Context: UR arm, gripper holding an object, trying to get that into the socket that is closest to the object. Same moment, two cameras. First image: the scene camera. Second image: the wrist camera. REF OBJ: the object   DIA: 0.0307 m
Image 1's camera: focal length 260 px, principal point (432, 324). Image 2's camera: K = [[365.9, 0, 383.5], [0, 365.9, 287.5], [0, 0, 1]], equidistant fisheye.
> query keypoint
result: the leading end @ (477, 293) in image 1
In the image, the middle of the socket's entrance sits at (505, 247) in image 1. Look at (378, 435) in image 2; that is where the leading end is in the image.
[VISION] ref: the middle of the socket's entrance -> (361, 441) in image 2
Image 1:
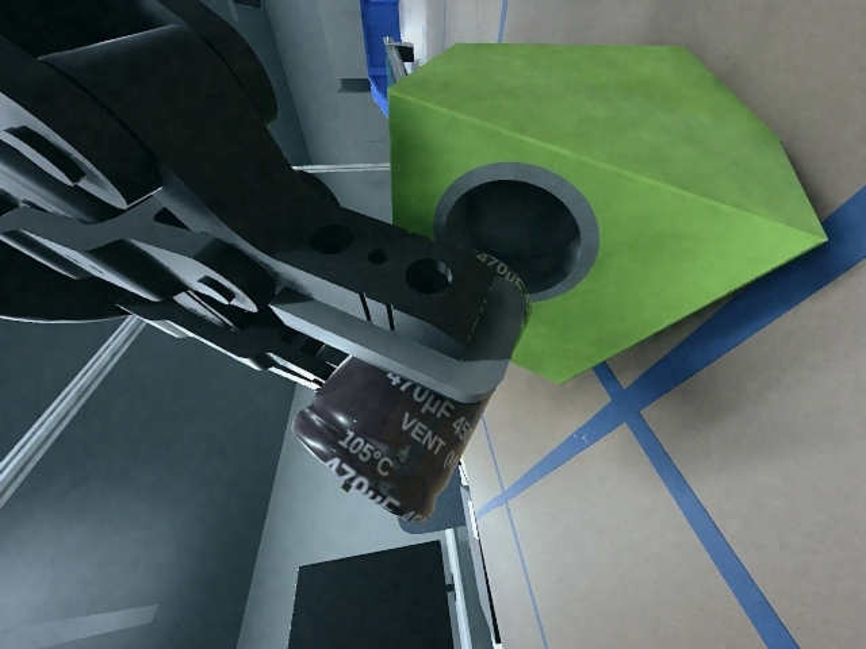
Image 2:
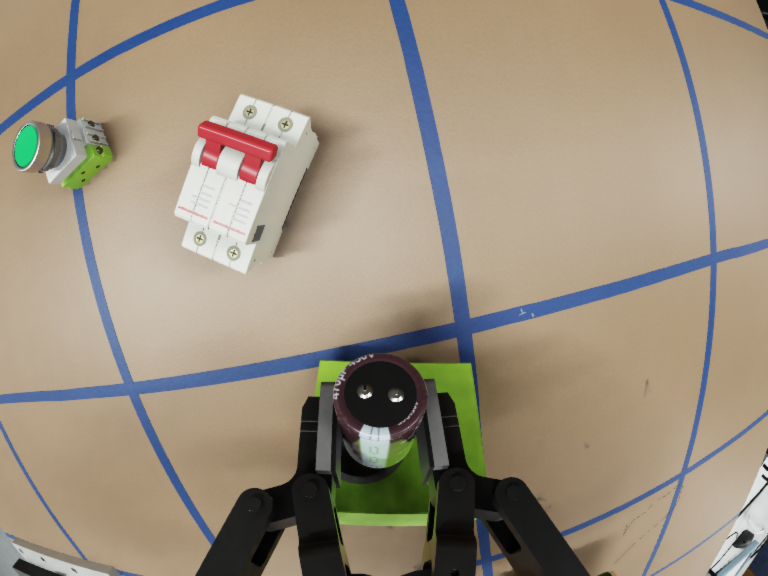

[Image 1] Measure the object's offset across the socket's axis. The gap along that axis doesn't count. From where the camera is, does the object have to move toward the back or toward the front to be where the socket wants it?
front

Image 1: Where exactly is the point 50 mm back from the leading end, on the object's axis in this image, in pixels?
(357, 471)

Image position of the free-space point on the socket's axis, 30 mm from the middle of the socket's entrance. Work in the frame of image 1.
(464, 335)

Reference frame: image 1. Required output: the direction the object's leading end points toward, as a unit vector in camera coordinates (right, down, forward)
[0.53, -0.72, 0.45]

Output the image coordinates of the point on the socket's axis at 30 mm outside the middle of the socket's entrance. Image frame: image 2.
(359, 414)

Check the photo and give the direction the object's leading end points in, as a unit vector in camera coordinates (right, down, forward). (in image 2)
[-0.03, 0.63, 0.78]

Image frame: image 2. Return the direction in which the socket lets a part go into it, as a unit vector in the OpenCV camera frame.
[-0.02, 0.72, 0.70]

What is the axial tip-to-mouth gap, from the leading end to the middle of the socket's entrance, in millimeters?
11.9 mm

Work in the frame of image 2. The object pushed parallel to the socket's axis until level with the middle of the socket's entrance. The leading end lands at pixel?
(377, 445)

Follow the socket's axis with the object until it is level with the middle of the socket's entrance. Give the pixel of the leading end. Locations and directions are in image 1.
(491, 265)
